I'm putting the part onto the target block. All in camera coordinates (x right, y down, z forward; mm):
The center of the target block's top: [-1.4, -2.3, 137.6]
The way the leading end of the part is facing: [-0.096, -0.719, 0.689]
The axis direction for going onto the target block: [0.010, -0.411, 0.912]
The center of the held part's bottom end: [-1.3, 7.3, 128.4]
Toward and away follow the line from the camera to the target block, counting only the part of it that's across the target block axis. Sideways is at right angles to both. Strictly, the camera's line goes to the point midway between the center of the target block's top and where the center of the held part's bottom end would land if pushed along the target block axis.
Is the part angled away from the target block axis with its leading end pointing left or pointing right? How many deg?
Left, 7°
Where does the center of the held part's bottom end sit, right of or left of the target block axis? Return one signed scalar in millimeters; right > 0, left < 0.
0.5
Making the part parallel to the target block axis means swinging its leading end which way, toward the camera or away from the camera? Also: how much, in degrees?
Away, 22°
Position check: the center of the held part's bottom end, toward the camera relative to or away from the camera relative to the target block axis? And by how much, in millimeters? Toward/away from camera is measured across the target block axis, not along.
Away, 5.0 mm
